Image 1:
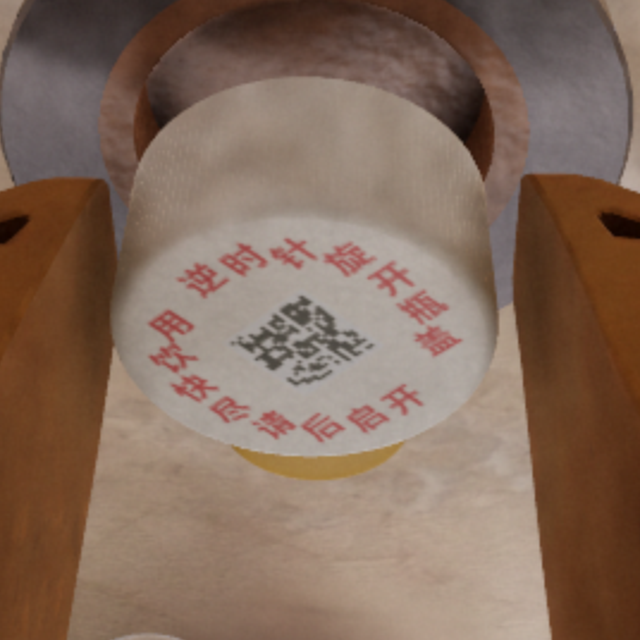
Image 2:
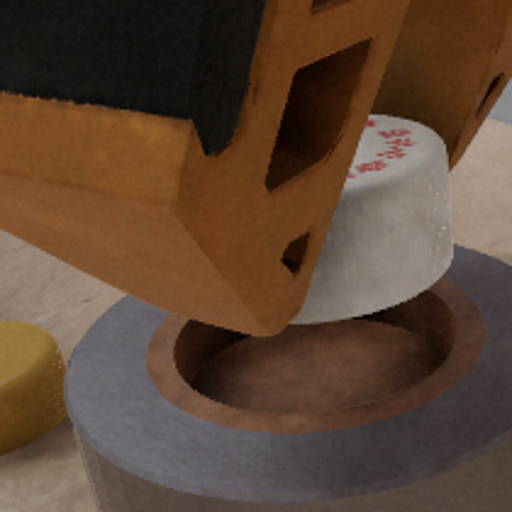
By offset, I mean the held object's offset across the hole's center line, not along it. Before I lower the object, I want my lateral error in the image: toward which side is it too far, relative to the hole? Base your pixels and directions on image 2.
The right.
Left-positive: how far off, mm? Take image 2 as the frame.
-1.4 mm
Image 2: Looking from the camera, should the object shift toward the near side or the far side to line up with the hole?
Far side
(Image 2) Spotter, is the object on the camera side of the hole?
Yes
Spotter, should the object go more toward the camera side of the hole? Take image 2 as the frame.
No
